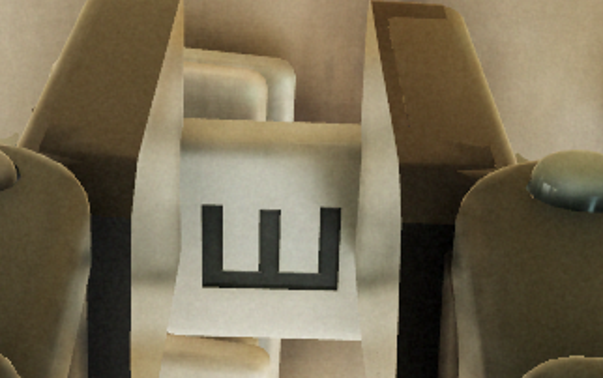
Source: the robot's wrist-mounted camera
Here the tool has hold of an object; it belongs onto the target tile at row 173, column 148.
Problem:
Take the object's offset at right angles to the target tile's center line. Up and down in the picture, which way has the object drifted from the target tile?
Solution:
Down
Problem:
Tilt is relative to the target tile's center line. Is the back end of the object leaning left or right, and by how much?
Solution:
Right, 11°
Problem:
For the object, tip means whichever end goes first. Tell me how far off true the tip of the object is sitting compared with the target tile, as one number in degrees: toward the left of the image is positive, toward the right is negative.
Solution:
11°
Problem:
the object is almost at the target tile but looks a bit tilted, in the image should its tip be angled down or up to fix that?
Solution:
its tip should be angled down.
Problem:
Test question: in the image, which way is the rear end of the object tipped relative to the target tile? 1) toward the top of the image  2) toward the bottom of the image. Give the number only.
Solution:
2
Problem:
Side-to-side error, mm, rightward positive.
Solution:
12.8 mm
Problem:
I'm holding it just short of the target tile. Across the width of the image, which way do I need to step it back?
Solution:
To the left.
